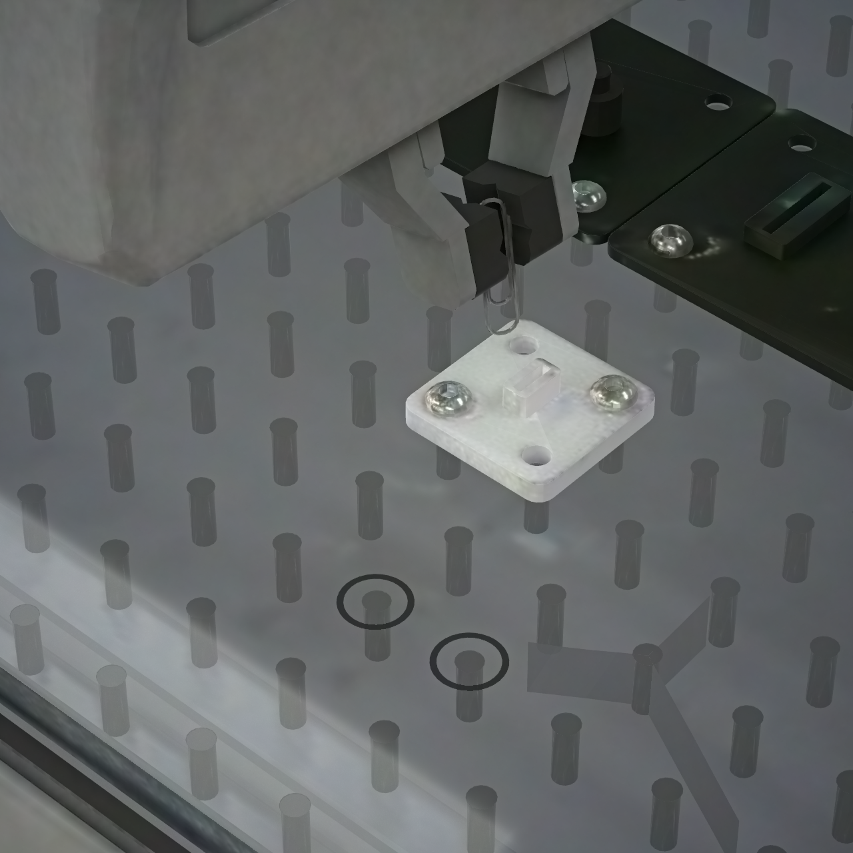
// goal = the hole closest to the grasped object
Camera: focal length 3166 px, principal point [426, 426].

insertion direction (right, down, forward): [0.00, 0.74, 0.67]

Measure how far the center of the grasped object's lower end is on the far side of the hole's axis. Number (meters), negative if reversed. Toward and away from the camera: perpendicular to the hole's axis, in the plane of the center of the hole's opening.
0.0067

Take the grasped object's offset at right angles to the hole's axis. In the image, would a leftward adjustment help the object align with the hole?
No

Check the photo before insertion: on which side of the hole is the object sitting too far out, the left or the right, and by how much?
The left, 6.1 mm
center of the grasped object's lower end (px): [504, 334]
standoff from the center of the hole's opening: 0.0059 m

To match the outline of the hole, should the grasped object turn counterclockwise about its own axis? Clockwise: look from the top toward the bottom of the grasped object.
yes
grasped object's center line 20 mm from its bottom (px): [496, 256]
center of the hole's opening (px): [531, 377]

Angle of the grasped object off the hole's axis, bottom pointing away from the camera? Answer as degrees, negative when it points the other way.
-5

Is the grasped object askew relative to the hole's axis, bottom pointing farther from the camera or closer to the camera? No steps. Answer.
closer
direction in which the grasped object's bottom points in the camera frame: [0.09, 0.79, 0.60]

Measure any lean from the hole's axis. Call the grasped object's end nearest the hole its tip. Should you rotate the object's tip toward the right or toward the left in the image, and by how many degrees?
Toward the left, 5°
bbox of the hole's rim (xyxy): [512, 363, 550, 390]

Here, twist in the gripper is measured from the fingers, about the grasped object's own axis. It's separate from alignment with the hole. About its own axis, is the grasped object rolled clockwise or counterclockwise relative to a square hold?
clockwise
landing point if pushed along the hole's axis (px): [503, 355]
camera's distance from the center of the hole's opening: 67.1 cm
